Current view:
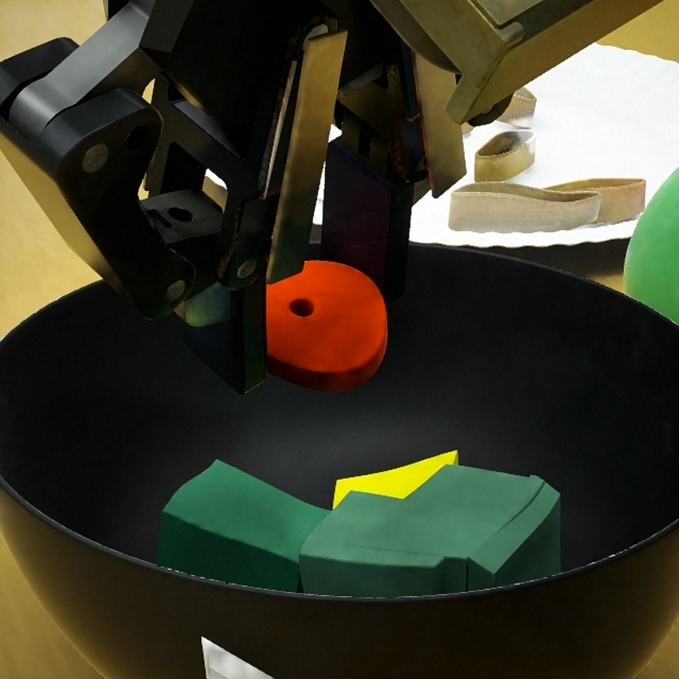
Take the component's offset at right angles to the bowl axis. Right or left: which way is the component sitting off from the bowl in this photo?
left
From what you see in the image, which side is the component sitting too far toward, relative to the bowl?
The left
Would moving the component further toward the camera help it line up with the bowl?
Yes
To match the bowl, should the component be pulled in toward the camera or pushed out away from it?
Pulled in
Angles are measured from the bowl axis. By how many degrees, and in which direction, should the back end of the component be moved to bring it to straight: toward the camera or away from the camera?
20.4°, away from the camera
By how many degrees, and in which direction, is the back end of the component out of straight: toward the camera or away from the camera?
20.4°, toward the camera
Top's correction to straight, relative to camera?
20.4° away from the camera.
